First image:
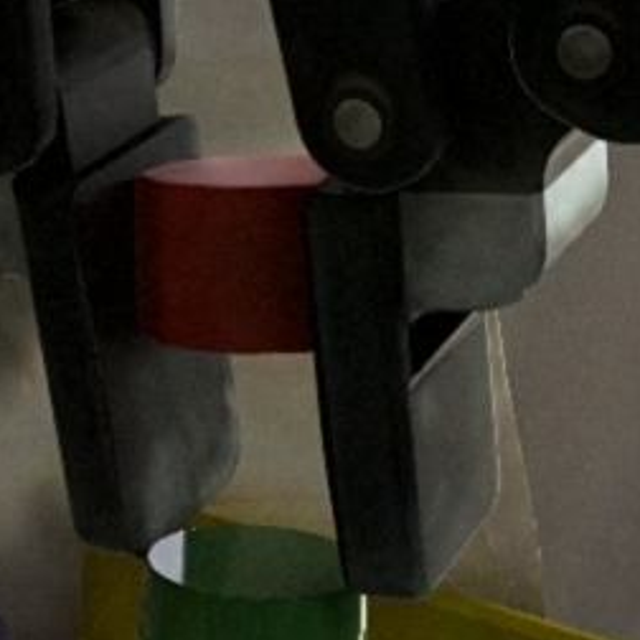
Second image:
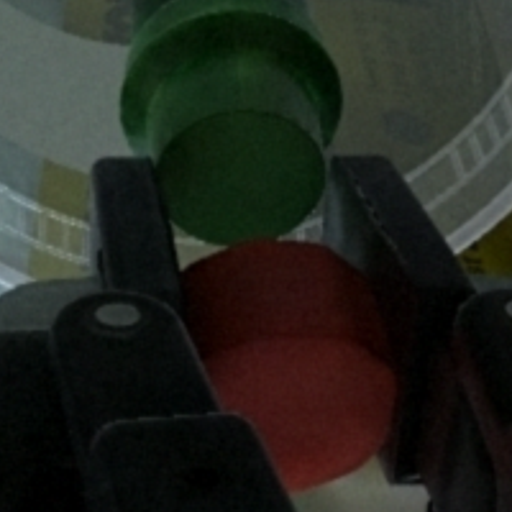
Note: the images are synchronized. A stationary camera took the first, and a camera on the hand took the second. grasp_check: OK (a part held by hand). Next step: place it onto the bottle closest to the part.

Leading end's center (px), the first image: [271, 327]
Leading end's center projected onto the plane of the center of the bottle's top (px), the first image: [258, 548]
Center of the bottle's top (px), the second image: [239, 182]
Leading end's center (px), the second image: [262, 321]
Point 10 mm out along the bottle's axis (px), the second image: [245, 235]
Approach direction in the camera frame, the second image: [0.05, -0.60, 0.80]
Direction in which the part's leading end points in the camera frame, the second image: [-0.03, -0.59, 0.81]
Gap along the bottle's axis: 21.0 mm
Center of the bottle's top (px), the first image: [256, 559]
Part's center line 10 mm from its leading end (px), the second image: [277, 387]
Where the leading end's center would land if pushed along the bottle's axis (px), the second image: [247, 201]

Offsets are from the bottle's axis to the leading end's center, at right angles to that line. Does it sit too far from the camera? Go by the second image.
Yes.

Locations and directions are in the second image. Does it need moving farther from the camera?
No.

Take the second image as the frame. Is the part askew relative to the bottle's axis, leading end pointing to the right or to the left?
Left
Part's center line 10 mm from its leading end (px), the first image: [268, 217]
